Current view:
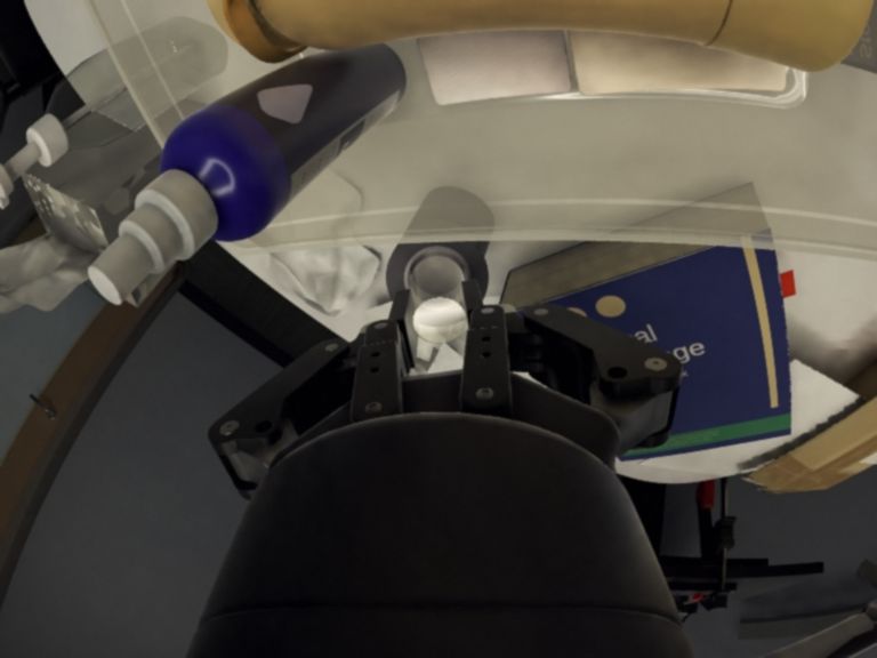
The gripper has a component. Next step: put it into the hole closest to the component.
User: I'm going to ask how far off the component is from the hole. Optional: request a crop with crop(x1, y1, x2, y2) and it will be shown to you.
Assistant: crop(330, 190, 470, 330)
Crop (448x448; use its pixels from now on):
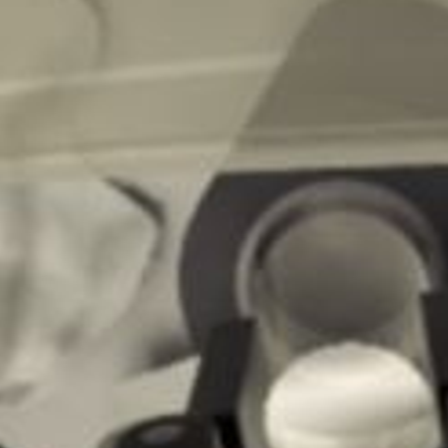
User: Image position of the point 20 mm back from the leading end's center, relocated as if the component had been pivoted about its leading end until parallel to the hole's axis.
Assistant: (341, 324)
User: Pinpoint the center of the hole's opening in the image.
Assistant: (342, 284)
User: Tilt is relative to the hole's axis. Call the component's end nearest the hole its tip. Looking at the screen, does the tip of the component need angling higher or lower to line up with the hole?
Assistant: Lower
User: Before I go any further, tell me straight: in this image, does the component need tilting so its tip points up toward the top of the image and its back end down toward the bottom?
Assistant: No
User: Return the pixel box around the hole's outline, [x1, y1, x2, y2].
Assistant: [247, 191, 436, 375]
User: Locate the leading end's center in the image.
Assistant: (342, 290)
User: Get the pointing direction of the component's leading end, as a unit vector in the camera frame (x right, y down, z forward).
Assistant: [-0.03, -0.53, 0.85]
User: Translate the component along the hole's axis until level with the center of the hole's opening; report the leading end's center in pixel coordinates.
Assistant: (342, 283)
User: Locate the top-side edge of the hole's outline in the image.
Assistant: (342, 190)
